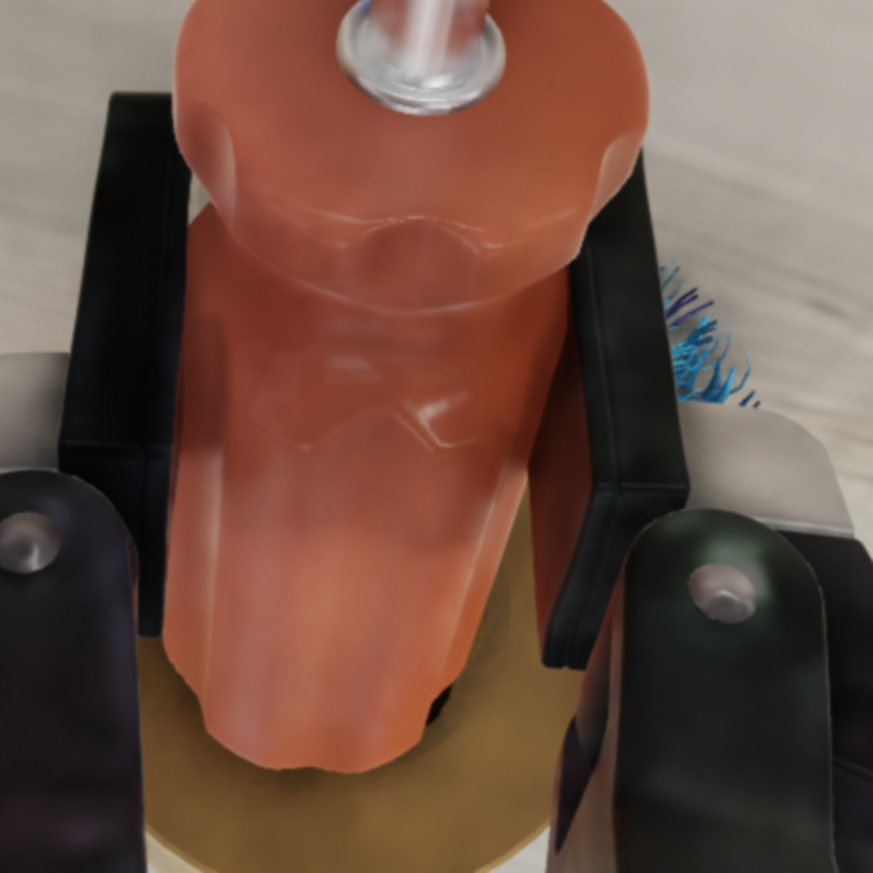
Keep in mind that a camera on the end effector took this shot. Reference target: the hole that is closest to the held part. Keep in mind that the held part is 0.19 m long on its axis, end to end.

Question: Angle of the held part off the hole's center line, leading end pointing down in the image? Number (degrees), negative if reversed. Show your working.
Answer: Leading end at (312, 648)
50 mm back along its center line: (361, 367)
If it were straight, that would be at (342, 504)
The difference has a component of 143.4 px up in the image
At about 12.6 px/mm, that's 143.4 / 12.6 = 11.4 mm
Its back end leans asin(11.4 / 50) = 13° that way, so its leading end points down in the image
=> 13

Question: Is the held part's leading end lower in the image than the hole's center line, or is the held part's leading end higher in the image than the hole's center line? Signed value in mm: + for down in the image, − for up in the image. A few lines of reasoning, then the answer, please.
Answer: Leading end at (312, 648), hole at (340, 599)
Gap along the axis ≈ 5.6 mm
Pushed straight in, it lands at (310, 660)
Its miss has a component of 60.7 px down in the image
Scale that way ≈ 9.66 px/mm
Offset = 60.7 / 9.66 = 6.3 mm
=> 6.3

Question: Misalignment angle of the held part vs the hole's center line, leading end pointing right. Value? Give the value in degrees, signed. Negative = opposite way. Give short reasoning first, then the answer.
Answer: Leading end at (312, 648)
50 mm back along its center line: (361, 367)
If it were straight, that would be at (342, 504)
The difference has a component of 23.4 px right
At about 13.23 px/mm, that's 23.4 / 13.23 = 1.8 mm
Its back end leans asin(1.8 / 50) = 2° that way, so its leading end points left
=> -2

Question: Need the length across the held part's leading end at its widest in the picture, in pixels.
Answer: 268

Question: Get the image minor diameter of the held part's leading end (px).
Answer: 243

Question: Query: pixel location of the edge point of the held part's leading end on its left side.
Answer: (178, 645)

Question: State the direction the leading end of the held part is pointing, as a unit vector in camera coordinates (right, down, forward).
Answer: [-0.05, 0.60, 0.80]
